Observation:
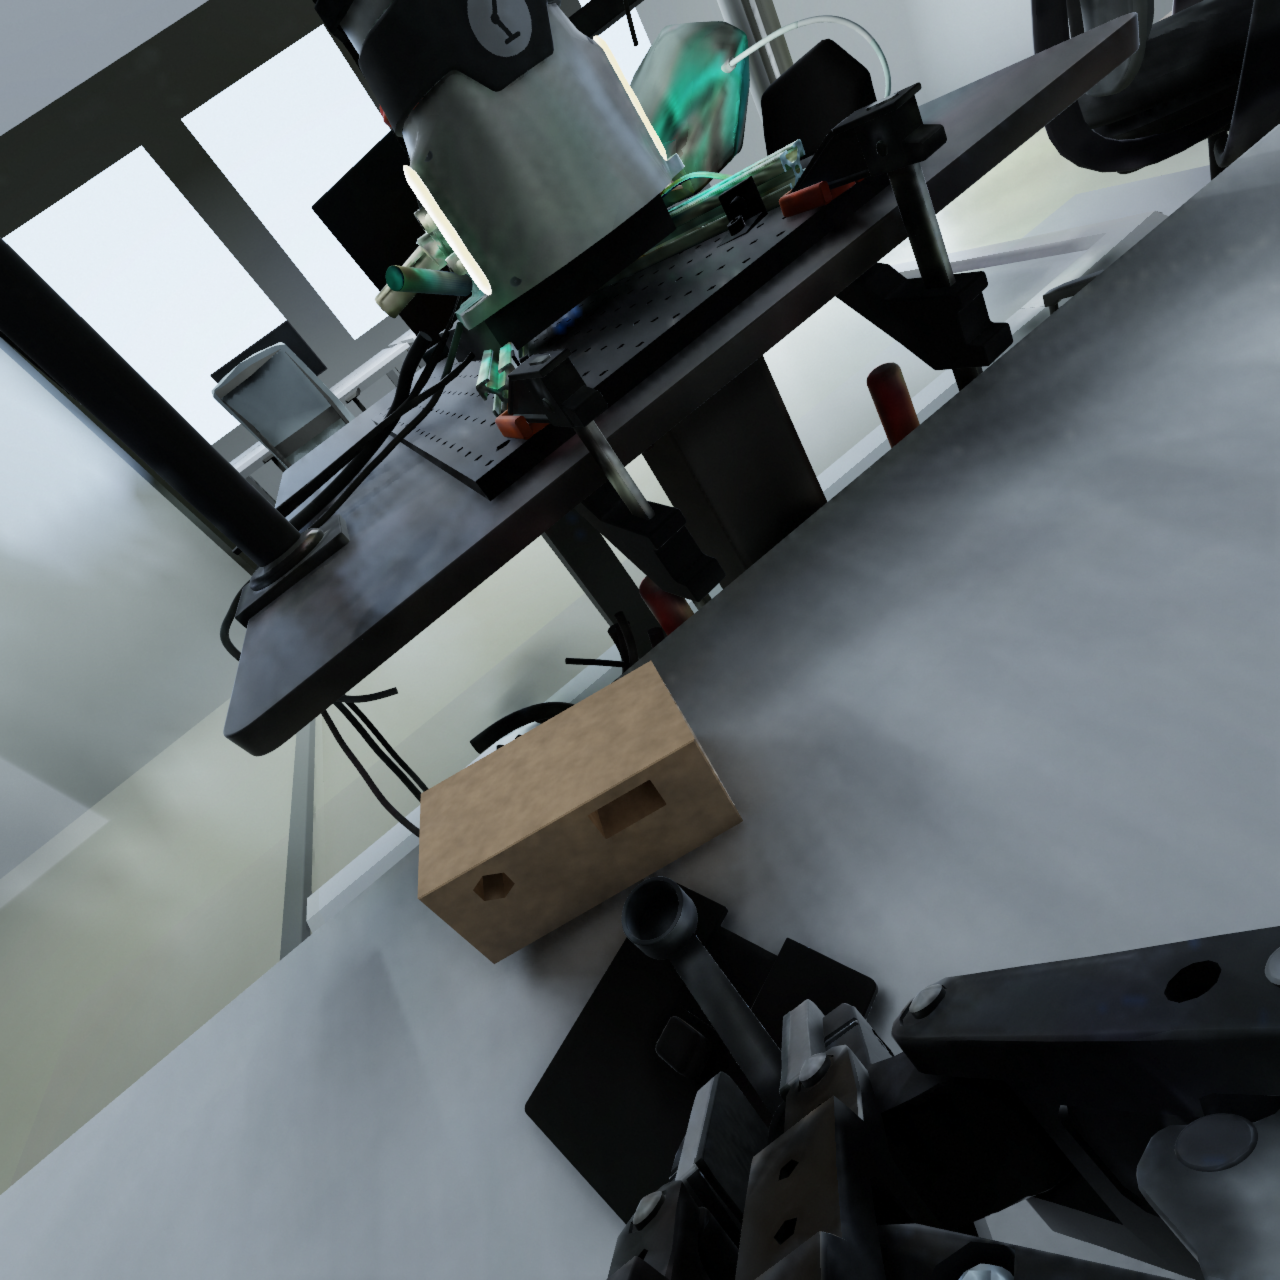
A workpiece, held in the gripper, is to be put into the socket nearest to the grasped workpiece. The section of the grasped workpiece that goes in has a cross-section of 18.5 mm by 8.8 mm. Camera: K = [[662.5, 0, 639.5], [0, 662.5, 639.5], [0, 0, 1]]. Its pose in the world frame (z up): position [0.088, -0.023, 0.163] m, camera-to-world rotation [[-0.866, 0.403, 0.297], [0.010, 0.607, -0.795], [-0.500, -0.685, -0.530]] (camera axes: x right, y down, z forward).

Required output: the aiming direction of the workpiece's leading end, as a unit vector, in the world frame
[0.51, -0.86, 0.00]

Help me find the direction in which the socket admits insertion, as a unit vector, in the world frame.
[0.29, -0.96, 0.00]

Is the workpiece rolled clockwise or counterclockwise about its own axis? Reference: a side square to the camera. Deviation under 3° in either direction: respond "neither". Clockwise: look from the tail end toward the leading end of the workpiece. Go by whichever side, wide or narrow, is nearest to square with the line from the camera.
Counterclockwise

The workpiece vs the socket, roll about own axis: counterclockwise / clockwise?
Counterclockwise

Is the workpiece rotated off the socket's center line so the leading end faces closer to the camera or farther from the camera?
Farther

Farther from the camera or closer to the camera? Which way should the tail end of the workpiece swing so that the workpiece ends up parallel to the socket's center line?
Farther

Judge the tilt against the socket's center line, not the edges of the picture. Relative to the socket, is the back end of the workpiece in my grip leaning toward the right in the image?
Yes

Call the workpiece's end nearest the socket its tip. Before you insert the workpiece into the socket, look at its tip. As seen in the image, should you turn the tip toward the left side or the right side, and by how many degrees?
The right side, 13 degrees

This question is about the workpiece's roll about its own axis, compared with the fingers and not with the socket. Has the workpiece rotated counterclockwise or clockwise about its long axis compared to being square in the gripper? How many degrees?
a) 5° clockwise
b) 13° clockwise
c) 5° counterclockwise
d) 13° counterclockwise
a

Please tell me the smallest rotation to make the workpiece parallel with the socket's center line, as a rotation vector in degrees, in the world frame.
[0, 0, -14]

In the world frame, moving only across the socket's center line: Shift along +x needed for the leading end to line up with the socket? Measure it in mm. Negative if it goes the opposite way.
-3.6

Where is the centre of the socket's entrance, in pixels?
[627, 809]

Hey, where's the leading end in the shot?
[643, 894]

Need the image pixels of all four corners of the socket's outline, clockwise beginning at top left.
[586, 815], [649, 779], [666, 804], [605, 839]

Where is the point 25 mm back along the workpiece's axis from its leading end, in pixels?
[689, 959]

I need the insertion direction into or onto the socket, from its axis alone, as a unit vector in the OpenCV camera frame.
[-0.26, -0.47, 0.85]

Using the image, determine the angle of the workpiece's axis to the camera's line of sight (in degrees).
49

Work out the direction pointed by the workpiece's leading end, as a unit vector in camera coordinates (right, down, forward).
[-0.45, -0.32, 0.83]

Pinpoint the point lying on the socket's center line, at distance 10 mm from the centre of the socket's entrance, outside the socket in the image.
[635, 832]

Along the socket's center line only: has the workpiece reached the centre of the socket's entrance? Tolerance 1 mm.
No

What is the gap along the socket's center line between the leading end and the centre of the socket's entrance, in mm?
31.6

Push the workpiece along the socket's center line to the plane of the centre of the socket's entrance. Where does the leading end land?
[616, 815]
